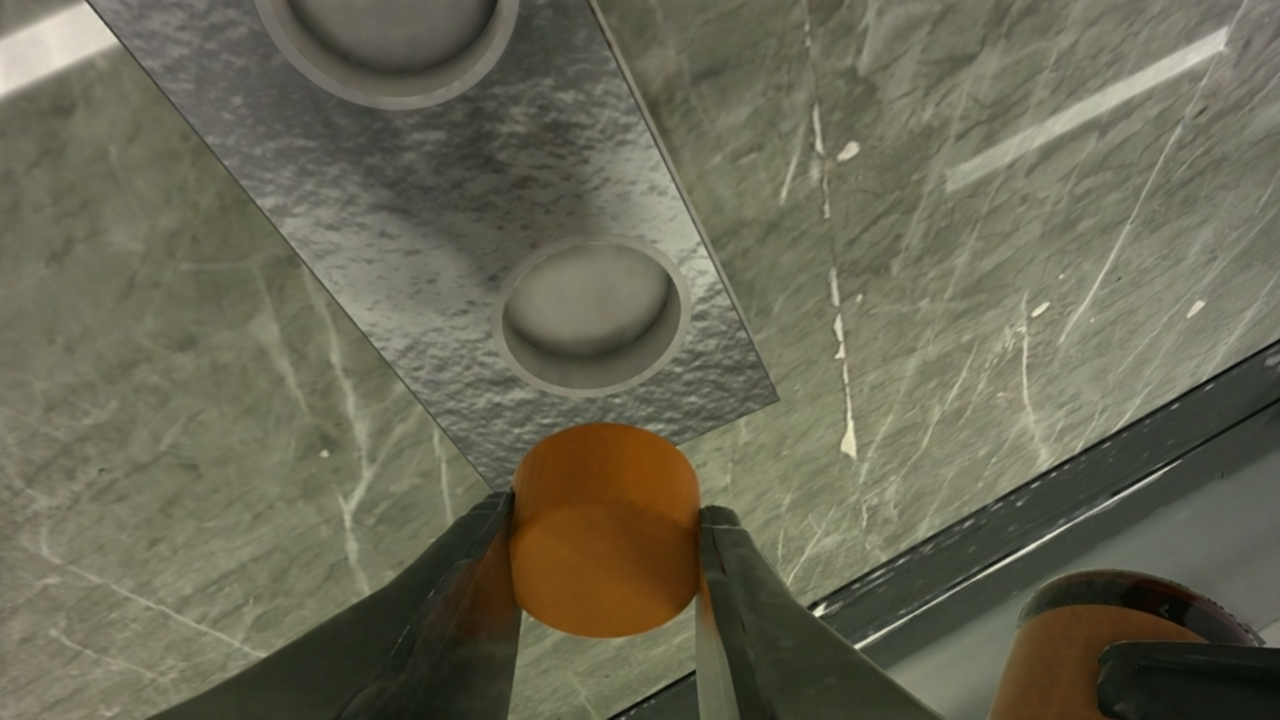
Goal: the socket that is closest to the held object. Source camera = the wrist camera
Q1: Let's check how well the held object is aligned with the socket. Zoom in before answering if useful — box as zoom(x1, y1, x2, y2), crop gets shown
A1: zoom(300, 50, 890, 640)
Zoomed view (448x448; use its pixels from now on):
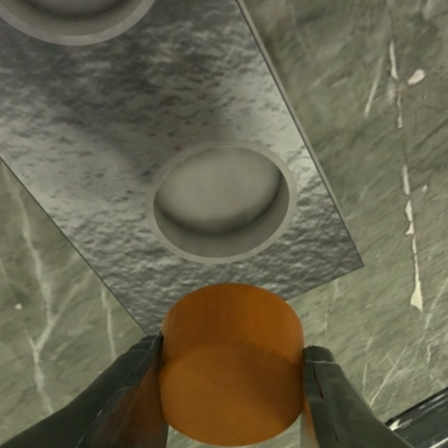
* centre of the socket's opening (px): (222,204)
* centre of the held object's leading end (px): (232,340)
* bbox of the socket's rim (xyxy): [153, 145, 289, 257]
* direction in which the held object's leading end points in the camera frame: [-0.01, -0.56, 0.83]
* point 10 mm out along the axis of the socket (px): (227,231)
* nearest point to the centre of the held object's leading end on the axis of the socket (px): (245,311)

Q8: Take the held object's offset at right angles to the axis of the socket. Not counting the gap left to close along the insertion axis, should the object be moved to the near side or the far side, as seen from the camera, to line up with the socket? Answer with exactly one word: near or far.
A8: near

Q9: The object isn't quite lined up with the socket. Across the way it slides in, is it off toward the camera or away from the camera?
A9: away

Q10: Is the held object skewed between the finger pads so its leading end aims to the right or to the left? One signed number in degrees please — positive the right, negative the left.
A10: -1.2

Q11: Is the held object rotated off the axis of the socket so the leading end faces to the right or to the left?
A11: right

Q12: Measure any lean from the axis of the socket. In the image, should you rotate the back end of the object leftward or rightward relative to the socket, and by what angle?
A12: Rightward, 8.2°

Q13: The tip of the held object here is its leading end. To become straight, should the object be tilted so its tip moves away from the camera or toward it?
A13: It should be tilted so its tip moves toward the camera.

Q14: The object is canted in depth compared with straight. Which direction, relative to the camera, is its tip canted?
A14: Away from the camera
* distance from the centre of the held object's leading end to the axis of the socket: 8 mm
